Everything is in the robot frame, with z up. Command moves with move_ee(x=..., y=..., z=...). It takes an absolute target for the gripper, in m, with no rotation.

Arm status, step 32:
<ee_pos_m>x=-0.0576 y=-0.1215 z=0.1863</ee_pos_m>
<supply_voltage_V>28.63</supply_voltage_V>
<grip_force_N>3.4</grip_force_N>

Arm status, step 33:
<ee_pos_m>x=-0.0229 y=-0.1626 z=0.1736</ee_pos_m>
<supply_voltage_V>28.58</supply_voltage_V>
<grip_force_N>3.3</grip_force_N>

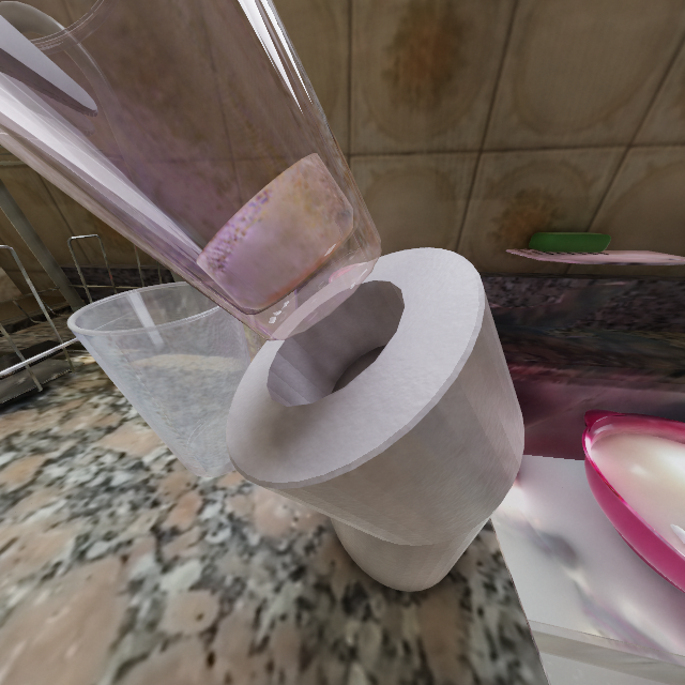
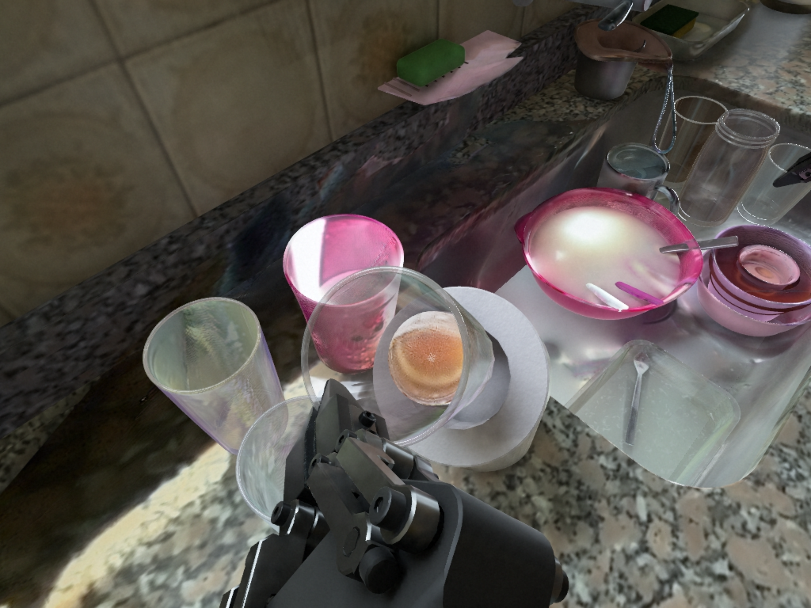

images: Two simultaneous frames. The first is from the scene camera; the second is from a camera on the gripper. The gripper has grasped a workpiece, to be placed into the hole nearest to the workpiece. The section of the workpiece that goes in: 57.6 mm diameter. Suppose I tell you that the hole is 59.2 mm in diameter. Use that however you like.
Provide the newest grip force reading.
3.3 N
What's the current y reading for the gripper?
-0.1626 m
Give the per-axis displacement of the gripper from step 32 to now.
x=0.0347 y=-0.0411 z=-0.0127
